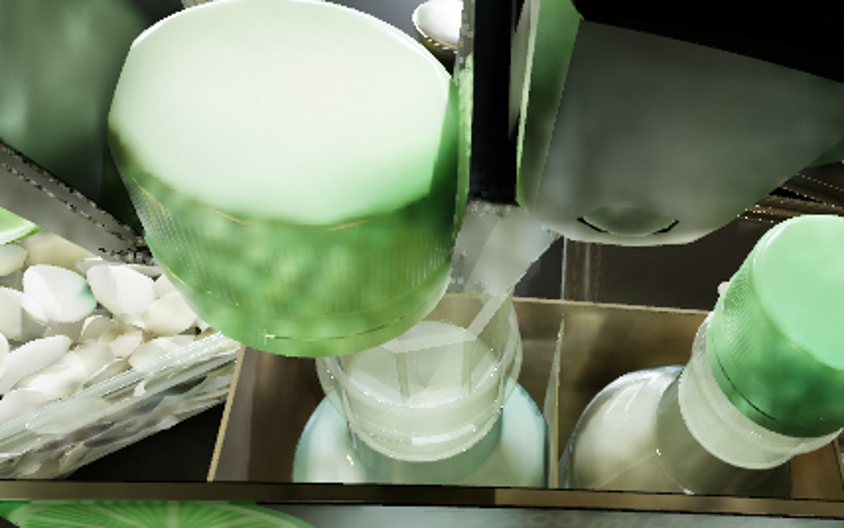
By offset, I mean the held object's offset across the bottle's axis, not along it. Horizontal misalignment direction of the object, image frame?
left
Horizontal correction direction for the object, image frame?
right
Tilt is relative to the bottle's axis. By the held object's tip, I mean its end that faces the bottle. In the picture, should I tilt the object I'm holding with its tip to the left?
No
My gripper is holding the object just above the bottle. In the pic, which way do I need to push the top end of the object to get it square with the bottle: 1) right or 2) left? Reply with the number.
2
